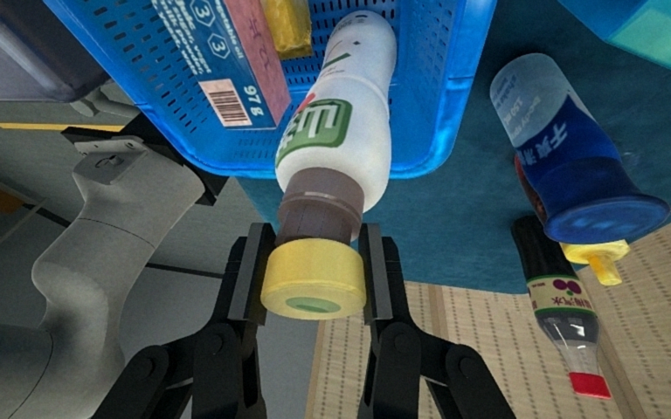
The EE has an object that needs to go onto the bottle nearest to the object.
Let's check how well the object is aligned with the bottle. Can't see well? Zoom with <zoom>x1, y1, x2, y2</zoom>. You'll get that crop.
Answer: <zoom>230, 160, 420, 350</zoom>
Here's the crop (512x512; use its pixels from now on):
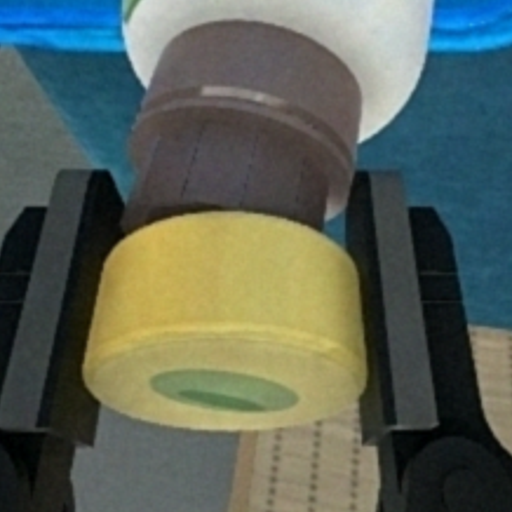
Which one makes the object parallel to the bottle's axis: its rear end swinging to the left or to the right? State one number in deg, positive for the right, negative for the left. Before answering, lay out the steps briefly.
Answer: Leading end at (232, 277)
10 mm back along its center line: (229, 338)
If it were straight, that would be at (218, 339)
The difference has a component of 10.3 px to the right
At about 6.63 px/mm, that's 10.3 / 6.63 = 1.6 mm
Its rear end leans asin(1.6 / 10) = 9° that way, so its leading end points to the left
Answer: -9
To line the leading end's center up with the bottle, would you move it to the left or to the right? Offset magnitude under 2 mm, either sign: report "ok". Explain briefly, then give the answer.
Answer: Leading end at (232, 277), bottle at (219, 250)
Gap along the axis ≈ 5.4 mm
Pushed straight on, it lands at (239, 246)
Its miss has a component of 19.2 px to the right
Scale that way ≈ 5.96 px/mm
Offset = 19.2 / 5.96 = 3.2 mm
Answer: Left
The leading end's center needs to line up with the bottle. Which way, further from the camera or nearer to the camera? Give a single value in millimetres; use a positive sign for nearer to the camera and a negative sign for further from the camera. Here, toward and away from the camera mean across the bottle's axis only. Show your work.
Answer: Leading end at (232, 277), bottle at (219, 250)
Gap along the axis ≈ 5.4 mm
Pushed straight on, it lands at (239, 246)
Its miss has a component of 8.4 px nearer to the camera
Scale that way ≈ 2.36 px/mm
Offset = 8.4 / 2.36 = 3.6 mm
Answer: -3.6
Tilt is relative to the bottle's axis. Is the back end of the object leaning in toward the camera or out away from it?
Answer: toward
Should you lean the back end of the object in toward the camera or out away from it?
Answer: away
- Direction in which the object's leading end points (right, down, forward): [-0.01, -0.76, 0.65]
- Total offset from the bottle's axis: 4.8 mm
